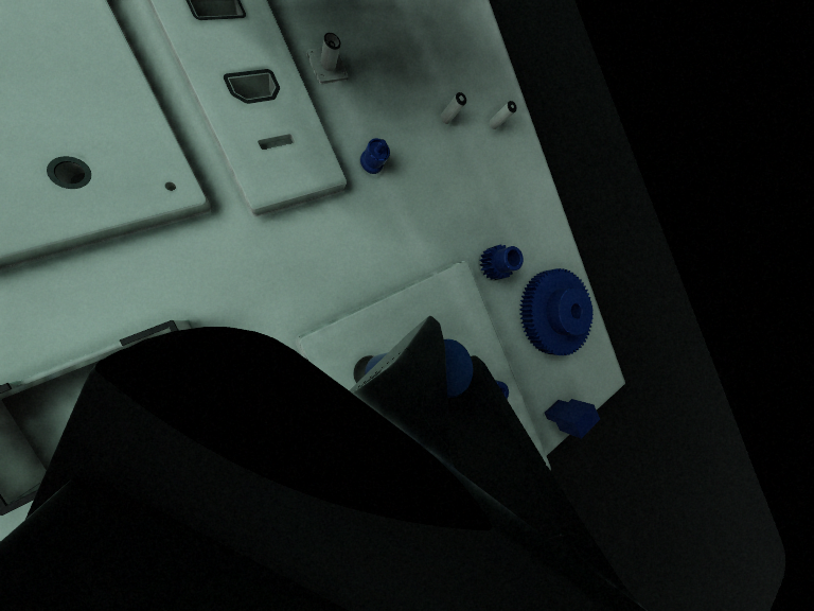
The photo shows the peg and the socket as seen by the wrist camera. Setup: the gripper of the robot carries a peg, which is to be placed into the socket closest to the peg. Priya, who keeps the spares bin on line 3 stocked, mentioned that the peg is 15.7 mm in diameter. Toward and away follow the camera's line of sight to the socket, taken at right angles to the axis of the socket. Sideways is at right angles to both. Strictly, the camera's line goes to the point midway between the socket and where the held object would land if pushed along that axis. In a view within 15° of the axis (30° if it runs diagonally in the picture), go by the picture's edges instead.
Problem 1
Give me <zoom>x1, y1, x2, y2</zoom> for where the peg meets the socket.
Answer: <zoom>310, 320, 470, 480</zoom>
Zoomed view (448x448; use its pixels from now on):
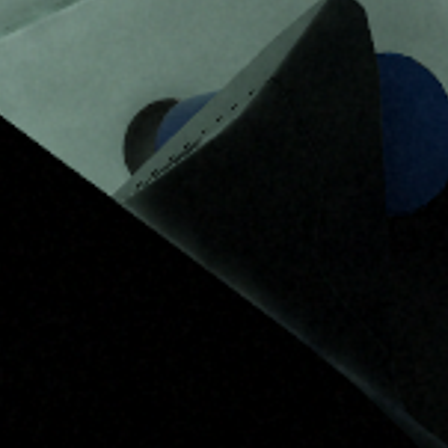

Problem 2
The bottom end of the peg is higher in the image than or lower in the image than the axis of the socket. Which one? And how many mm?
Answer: Higher, 2.1 mm

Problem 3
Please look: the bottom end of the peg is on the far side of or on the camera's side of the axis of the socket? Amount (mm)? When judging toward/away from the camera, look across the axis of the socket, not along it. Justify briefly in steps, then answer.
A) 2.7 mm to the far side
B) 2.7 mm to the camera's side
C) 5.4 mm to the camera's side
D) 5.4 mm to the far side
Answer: Leading end at (203, 148), socket at (169, 145)
Gap along the axis ≈ 31.4 mm
Pushed straight in, it lands at (149, 121)
Its miss has a component of 28.5 px towards the camera
Scale that way ≈ 5.23 px/mm
Offset = 28.5 / 5.23 = 5.4 mm
=> C

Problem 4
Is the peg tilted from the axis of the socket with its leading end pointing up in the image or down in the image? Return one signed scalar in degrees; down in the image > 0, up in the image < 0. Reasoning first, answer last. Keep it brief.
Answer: Leading end at (203, 148)
30 mm back along its center line: (302, 140)
If it were straight, that would be at (286, 189)
The difference has a component of 51.0 px up in the image
At about 8.83 px/mm, that's 51.0 / 8.83 = 5.8 mm
Its rear end leans asin(5.8 / 30) = 11° that way, so its leading end points down in the image
=> 11

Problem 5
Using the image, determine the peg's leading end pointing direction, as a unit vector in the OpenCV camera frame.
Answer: [-0.45, 0.23, 0.86]

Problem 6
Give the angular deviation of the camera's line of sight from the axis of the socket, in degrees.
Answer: 18°
